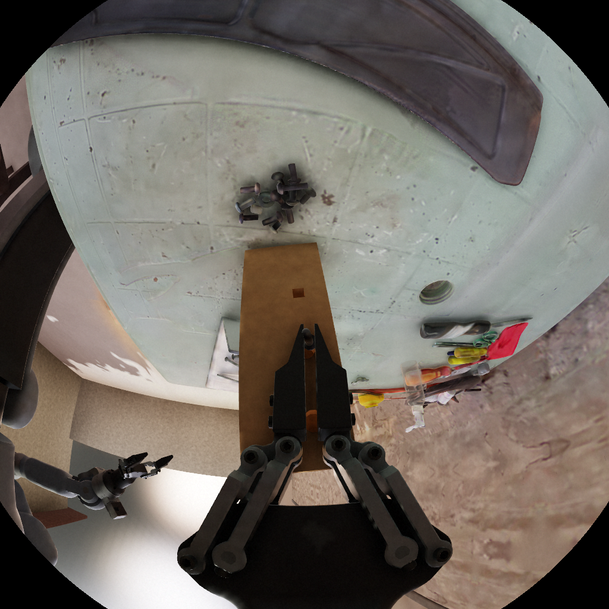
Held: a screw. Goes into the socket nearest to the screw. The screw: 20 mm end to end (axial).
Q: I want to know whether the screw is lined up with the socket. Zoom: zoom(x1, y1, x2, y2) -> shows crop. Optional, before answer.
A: zoom(260, 300, 360, 400)
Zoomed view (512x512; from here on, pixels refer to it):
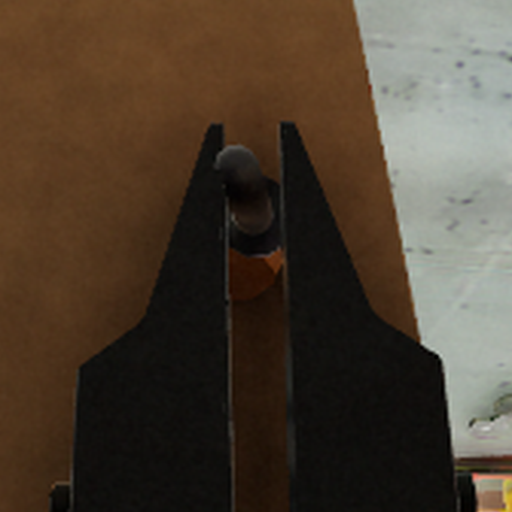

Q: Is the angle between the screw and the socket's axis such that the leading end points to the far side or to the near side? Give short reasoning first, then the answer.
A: Leading end at [254, 219]
10 mm back along its center line: [252, 196]
If it were straight, that would be at [251, 177]
The difference has a component of 18.6 px to the near side
At about 8.3 px/mm, that's 18.6 / 8.3 = 2.2 mm
Its tail end leans asin(2.2 / 10) = 13° that way, so its leading end points to the far side
Final answer: Far side

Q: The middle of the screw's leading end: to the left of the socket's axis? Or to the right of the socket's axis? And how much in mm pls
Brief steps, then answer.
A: Leading end at [254, 219], socket at [232, 252]
Gap along the axis ≈ 4.1 mm
Pushed straight in, it lands at [254, 236]
Its miss has a component of 24.0 px right
Scale that way ≈ 8.74 px/mm
Offset = 24.0 / 8.74 = 2.7 mm
Final answer: Right, 2.7 mm

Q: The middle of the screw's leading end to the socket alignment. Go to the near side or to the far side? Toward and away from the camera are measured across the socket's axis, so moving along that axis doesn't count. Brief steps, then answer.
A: Leading end at [254, 219], socket at [232, 252]
Gap along the axis ≈ 4.1 mm
Pushed straight in, it lands at [254, 236]
Its miss has a component of 14.7 px to the far side
Scale that way ≈ 7.77 px/mm
Offset = 14.7 / 7.77 = 1.9 mm
Final answer: Near side
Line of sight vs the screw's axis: 14°
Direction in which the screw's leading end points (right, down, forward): [0.04, 0.39, 0.92]
